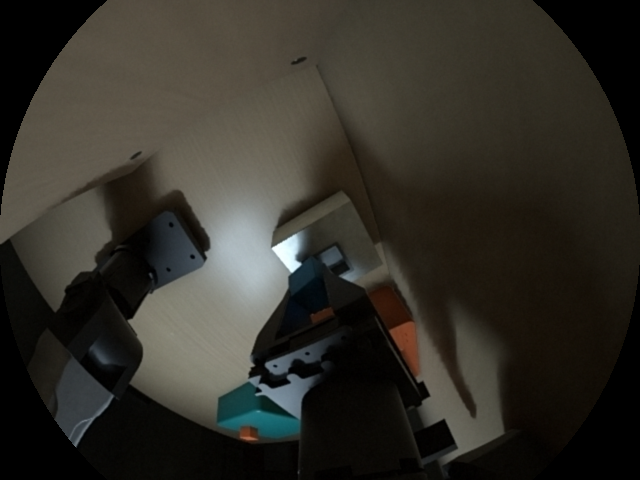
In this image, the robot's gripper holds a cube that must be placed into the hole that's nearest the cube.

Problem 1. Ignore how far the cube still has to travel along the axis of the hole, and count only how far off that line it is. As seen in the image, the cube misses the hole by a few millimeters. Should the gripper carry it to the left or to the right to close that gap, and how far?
To the right, 17.5 mm
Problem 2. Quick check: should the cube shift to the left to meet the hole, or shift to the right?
It should shift to the right.
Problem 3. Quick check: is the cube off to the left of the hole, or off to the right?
It's off to the left.
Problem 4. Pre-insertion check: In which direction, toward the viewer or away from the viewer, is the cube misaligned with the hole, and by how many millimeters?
Toward the viewer, 5.5 mm
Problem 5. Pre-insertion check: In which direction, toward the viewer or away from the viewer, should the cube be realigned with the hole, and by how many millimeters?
Away from the viewer, 5.5 mm
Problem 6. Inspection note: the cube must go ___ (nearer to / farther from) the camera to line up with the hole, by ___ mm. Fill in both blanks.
Farther from, 5.5 mm
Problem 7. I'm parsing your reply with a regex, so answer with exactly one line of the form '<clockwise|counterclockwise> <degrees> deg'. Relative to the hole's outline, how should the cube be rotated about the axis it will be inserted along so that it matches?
clockwise 13.7 deg
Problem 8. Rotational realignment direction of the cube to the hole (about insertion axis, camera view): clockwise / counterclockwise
clockwise
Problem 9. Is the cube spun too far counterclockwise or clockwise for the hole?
Counterclockwise
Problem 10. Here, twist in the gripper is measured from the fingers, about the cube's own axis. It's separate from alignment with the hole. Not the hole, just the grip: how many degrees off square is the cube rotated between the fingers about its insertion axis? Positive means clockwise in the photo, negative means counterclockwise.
-13.5°
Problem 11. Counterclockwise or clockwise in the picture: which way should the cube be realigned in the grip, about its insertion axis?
clockwise
